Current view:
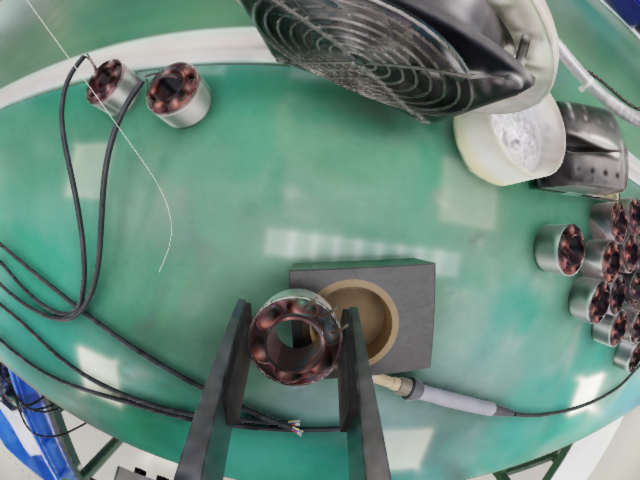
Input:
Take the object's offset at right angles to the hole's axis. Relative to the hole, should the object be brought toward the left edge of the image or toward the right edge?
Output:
It should be brought toward the right edge.

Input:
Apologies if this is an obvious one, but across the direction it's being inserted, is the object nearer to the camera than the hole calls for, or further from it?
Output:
nearer

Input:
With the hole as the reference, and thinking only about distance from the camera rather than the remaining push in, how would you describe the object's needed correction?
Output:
Further from the camera

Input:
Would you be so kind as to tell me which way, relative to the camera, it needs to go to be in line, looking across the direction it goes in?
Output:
Away from the camera

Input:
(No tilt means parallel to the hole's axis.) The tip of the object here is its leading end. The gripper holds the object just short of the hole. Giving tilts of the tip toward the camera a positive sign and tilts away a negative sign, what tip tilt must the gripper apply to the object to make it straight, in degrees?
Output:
+5°

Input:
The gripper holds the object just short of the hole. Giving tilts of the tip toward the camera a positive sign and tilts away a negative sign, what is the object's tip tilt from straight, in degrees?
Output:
-5°

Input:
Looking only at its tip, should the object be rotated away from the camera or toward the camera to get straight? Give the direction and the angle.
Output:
Toward the camera, 5°

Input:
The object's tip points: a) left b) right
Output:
a

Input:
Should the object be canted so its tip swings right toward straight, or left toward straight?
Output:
Right

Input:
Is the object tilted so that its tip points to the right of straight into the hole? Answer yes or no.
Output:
no
